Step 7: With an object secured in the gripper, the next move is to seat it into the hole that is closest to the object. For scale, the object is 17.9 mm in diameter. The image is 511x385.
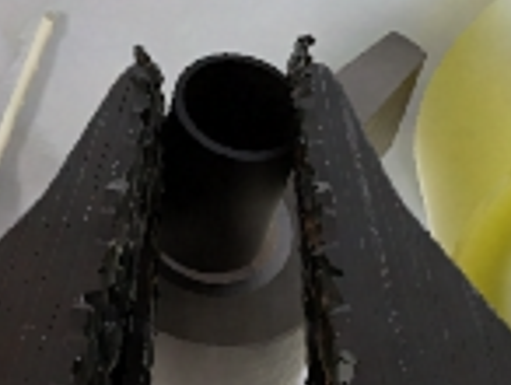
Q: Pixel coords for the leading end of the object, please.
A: (204, 222)
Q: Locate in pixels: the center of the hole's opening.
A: (211, 221)
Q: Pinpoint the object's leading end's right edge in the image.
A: (265, 241)
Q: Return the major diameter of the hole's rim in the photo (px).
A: 138
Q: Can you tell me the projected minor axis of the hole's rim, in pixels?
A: 114
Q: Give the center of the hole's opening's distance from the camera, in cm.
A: 16.6 cm
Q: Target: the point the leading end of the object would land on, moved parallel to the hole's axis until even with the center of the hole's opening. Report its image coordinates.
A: (203, 229)
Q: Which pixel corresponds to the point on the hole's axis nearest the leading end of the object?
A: (213, 213)
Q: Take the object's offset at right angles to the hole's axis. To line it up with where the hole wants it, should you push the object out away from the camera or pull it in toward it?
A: Push out
